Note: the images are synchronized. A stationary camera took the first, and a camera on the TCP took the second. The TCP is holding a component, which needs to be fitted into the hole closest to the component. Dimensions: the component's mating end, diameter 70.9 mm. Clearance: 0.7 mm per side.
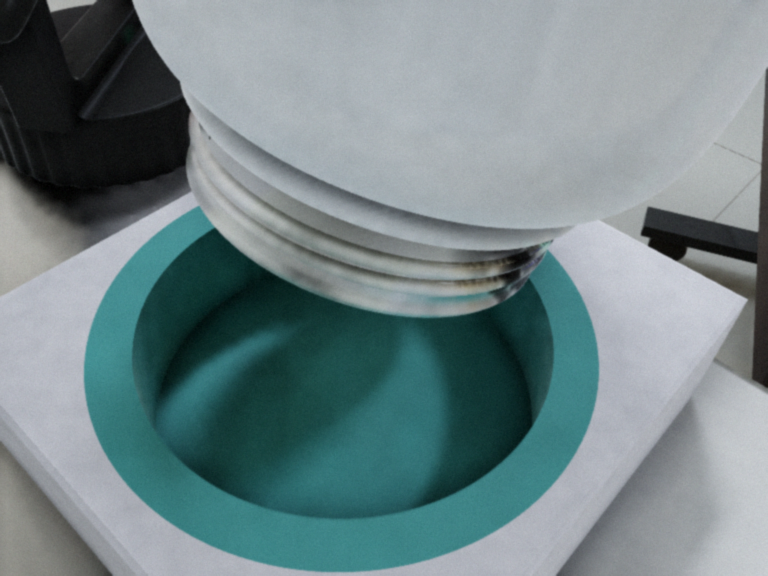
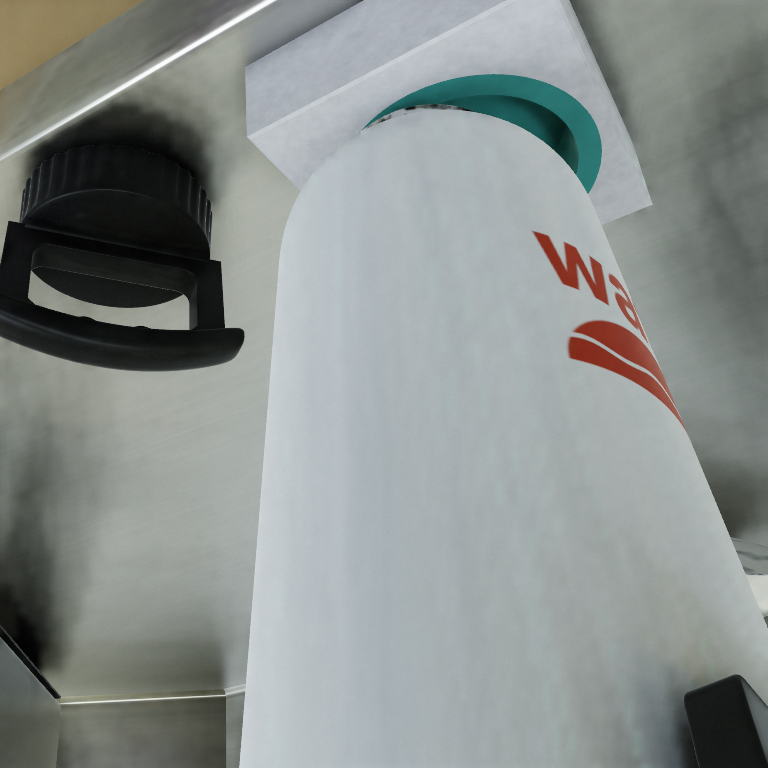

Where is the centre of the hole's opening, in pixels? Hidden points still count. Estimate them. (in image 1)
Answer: (345, 324)
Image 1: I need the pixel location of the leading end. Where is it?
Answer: (366, 199)
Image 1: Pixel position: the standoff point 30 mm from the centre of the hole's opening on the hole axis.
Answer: (345, 188)
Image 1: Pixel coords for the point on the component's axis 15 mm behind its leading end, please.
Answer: (392, 125)
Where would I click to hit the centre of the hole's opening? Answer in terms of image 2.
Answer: (469, 180)
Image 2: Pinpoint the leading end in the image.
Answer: (428, 197)
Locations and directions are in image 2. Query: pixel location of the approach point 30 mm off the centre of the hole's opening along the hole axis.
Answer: (483, 251)
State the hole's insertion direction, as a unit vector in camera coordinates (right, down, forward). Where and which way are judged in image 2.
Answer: [-0.10, -0.86, 0.50]
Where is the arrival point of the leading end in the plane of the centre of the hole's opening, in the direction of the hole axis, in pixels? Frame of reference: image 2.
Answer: (423, 165)
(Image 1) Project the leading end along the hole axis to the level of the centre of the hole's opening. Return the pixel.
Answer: (365, 254)
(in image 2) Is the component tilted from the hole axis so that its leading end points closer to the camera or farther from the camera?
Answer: farther
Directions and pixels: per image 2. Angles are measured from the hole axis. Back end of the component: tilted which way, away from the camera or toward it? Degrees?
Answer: Toward the camera, 18°
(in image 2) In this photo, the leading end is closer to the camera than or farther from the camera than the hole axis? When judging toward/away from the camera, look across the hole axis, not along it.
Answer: closer
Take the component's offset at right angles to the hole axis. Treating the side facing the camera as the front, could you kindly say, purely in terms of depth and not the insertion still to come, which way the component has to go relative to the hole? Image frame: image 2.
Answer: Toward the back
